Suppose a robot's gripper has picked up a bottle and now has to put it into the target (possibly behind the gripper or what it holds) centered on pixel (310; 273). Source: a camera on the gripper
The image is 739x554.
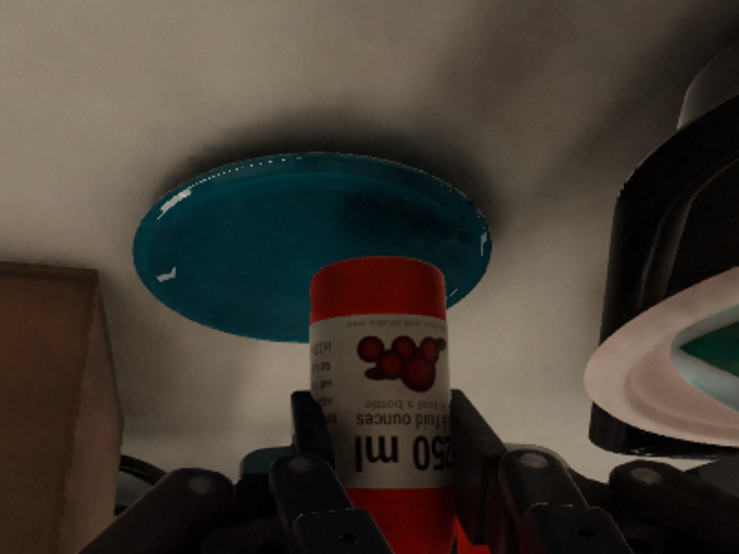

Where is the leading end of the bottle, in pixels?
(376, 270)

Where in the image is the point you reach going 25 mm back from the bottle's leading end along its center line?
(378, 368)

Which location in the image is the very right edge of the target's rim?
(470, 267)

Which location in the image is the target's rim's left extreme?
(156, 280)

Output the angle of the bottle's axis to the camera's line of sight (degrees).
75.3

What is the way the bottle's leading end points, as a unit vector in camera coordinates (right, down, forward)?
[0.00, -0.98, 0.18]

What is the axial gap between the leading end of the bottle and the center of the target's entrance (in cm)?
0.8

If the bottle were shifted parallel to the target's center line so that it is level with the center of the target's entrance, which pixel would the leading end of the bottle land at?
(374, 243)

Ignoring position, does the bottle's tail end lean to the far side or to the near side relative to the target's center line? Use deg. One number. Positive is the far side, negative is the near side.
15.4

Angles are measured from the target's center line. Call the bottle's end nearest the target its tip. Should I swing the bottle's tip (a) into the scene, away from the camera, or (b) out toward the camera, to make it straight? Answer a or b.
a

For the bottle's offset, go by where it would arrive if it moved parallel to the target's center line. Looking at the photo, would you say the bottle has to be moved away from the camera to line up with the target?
Yes

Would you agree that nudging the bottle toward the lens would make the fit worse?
Yes

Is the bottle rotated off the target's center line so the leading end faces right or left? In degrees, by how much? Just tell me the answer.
0.9° right
